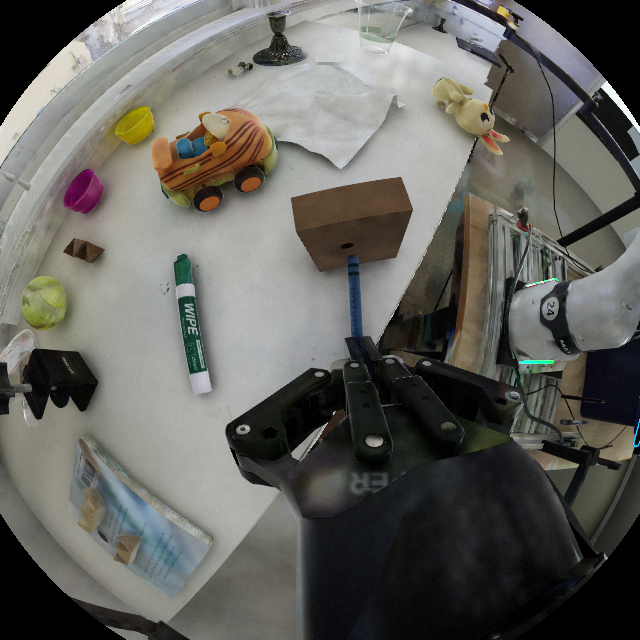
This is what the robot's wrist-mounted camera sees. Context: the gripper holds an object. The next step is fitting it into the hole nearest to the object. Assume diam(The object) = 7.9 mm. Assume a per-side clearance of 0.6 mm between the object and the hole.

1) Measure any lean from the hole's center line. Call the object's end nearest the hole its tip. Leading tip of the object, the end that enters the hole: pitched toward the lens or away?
Toward the lens

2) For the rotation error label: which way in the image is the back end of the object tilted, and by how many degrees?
Left, 8°

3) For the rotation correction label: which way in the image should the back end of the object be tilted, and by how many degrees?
Right, 8°

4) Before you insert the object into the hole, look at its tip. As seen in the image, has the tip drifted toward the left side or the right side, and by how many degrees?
The right side, 8 degrees

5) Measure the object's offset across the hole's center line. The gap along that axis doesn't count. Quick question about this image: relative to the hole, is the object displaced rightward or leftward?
It's displaced rightward.

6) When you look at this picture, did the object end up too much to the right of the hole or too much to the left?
right

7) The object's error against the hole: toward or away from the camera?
Away

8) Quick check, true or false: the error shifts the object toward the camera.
False
